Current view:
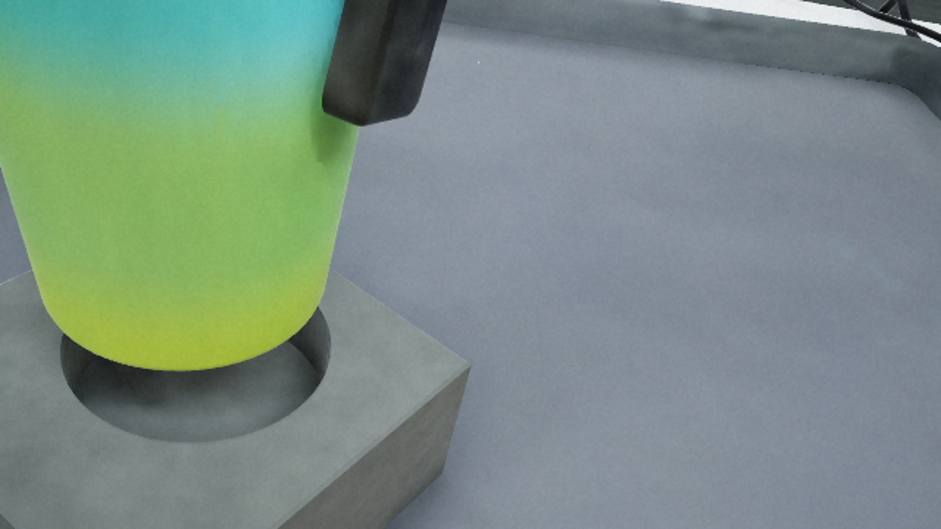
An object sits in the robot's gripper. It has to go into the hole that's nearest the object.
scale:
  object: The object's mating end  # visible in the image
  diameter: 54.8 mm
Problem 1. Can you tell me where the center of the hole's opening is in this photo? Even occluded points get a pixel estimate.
(201, 339)
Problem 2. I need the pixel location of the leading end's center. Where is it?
(189, 279)
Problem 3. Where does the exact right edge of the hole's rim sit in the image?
(330, 335)
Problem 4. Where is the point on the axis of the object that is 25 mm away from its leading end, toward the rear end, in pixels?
(185, 171)
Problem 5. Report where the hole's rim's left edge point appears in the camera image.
(60, 344)
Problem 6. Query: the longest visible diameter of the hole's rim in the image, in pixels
271 px
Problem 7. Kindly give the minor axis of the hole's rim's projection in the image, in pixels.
185 px
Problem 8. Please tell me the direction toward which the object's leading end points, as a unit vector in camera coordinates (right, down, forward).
[-0.17, 0.77, 0.62]
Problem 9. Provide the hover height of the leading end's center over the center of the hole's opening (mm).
23.9 mm
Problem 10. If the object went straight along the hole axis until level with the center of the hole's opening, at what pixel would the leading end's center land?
(190, 365)
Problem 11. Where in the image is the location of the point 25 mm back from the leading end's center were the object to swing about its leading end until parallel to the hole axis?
(187, 172)
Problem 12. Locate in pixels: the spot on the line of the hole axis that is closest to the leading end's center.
(200, 255)
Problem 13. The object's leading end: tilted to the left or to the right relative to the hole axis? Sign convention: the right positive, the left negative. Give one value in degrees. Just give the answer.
1
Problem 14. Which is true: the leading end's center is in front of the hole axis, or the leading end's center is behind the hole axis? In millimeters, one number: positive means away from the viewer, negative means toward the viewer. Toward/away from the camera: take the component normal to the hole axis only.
-7.4
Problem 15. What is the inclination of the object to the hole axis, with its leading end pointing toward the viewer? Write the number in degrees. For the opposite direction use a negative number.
1
